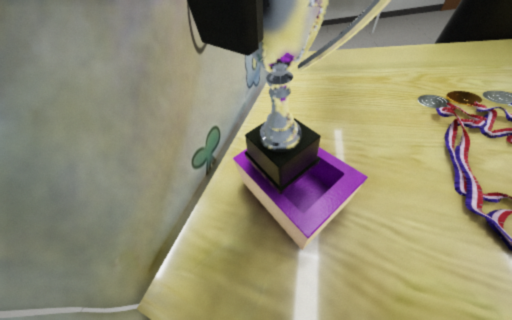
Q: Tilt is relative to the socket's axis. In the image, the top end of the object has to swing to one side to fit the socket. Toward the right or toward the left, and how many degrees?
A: Toward the left, 3°

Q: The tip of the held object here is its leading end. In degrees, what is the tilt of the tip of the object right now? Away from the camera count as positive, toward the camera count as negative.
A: +4°

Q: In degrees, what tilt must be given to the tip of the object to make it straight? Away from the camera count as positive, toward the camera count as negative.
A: -4°

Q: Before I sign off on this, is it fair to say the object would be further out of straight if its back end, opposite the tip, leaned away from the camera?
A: No

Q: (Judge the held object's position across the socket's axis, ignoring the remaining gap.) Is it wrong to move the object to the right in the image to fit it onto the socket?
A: No

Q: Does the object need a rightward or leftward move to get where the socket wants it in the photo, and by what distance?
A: Rightward, 16.9 mm

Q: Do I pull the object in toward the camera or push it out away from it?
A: Pull it in toward the camera, 8.8 mm.
